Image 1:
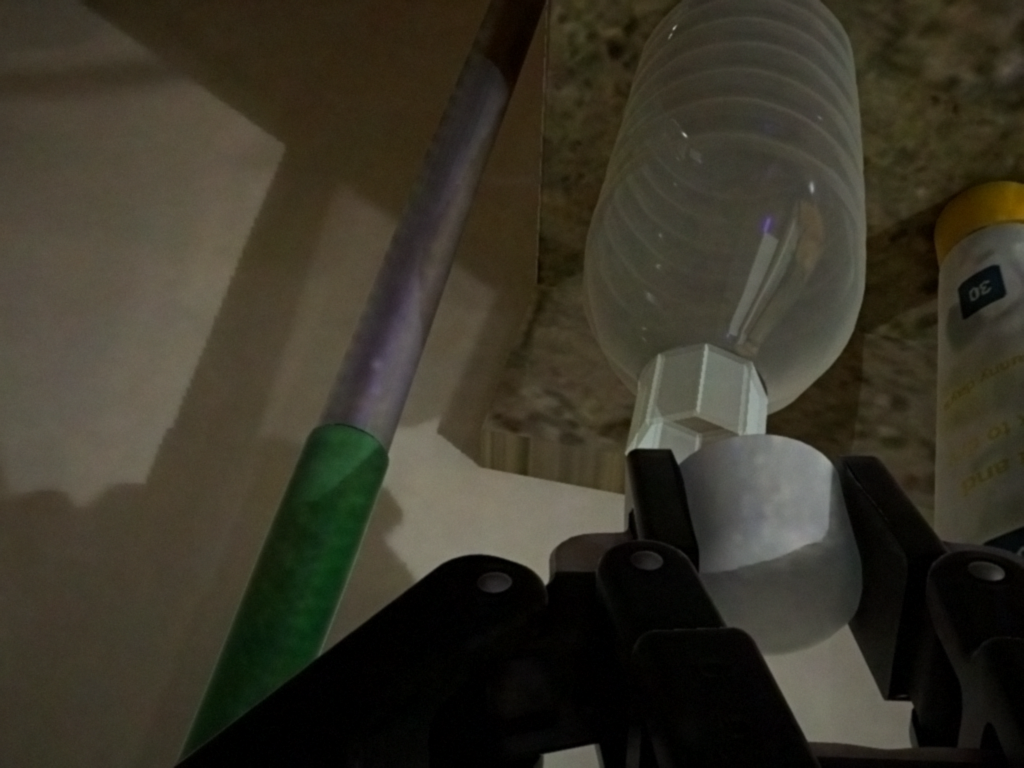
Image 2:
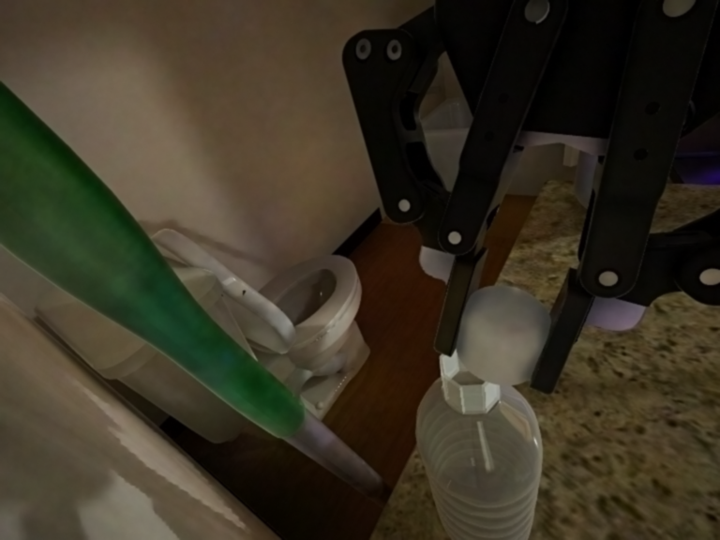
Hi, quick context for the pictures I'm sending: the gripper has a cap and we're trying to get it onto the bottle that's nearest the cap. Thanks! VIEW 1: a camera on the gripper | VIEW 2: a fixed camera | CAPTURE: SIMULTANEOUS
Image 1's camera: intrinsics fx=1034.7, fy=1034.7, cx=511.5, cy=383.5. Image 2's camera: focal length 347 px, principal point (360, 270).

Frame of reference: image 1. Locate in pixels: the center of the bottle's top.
(692, 460)
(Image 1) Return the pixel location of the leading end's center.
(750, 499)
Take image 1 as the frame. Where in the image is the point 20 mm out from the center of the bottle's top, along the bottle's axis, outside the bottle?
(680, 548)
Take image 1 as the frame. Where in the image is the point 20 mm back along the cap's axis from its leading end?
(769, 595)
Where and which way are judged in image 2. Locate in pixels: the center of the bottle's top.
(467, 363)
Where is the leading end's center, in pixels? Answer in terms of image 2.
(495, 350)
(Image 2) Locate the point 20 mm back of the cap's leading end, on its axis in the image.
(507, 314)
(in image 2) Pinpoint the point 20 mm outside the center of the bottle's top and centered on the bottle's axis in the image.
(464, 329)
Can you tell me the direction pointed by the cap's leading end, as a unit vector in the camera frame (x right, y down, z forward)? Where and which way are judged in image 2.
[0.07, 0.75, 0.65]
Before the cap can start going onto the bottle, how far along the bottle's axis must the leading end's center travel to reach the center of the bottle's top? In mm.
9 mm
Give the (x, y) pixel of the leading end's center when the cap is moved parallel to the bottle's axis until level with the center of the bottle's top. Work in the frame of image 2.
(496, 366)
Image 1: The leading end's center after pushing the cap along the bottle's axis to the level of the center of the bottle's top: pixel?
(754, 458)
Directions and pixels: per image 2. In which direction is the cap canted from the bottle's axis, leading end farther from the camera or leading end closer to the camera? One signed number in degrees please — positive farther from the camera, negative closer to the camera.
1
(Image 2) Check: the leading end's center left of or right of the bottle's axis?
Right
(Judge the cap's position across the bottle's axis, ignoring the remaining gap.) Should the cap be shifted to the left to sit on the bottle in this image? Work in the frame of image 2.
Yes
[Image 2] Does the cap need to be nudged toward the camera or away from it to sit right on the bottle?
Away from it
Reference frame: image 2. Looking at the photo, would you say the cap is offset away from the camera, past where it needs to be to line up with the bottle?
No
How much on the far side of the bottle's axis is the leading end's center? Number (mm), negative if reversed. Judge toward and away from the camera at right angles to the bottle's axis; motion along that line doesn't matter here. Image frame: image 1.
-2
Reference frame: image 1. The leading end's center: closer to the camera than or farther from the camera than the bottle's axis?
Closer
